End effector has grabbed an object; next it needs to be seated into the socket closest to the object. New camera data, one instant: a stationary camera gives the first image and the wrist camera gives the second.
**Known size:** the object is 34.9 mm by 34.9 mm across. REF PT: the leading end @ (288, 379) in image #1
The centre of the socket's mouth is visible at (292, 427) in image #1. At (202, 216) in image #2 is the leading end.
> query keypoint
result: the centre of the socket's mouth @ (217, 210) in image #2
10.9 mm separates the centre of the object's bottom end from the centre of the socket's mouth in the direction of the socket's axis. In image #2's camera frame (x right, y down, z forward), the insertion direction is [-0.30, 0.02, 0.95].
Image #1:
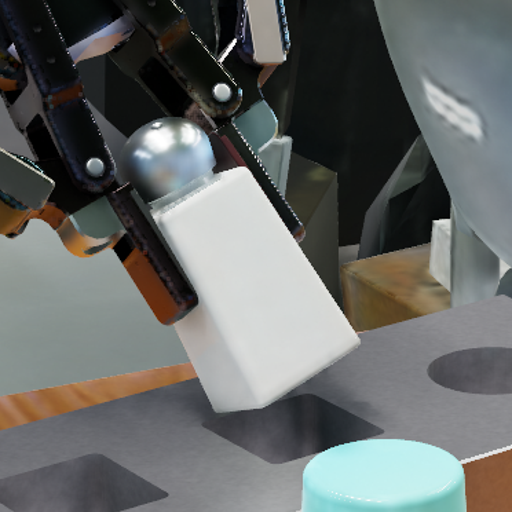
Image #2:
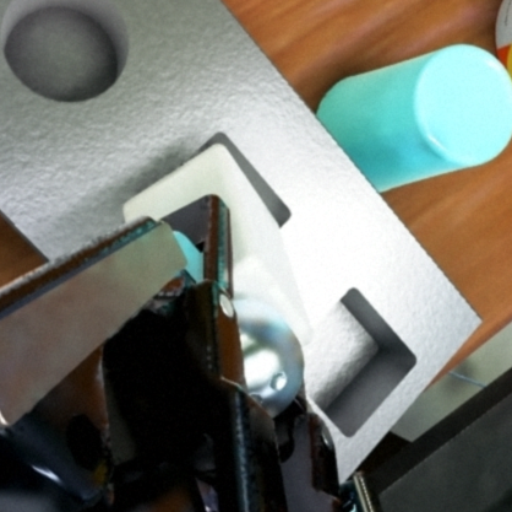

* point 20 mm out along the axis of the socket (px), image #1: (290, 358)
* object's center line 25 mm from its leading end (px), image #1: (244, 299)
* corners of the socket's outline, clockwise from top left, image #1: (197, 423), (309, 392), (388, 432), (274, 465)
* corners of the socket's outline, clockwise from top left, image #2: (135, 207), (220, 128), (294, 214), (214, 294)
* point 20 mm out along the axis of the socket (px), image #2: (236, 208)
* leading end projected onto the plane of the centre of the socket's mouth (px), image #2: (193, 216)
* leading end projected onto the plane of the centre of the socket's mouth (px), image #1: (289, 416)

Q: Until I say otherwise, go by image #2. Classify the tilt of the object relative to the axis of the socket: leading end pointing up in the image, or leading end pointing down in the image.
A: up

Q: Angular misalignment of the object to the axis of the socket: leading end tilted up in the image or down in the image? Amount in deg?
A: 28° up

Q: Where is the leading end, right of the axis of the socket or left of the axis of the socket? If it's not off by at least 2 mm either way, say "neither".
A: left

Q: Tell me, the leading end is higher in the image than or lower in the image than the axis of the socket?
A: lower

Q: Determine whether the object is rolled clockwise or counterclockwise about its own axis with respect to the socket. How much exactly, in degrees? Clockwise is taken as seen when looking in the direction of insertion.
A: 4° clockwise

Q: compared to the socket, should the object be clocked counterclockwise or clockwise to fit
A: counterclockwise

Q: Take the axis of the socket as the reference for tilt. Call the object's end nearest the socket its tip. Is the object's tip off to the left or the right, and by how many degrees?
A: The right, 6°

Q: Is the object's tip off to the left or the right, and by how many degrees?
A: The right, 6°

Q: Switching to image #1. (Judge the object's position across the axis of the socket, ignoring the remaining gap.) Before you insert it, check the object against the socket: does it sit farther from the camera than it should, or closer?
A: Farther

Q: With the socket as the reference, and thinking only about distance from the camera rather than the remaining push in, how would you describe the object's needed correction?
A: Closer to the camera
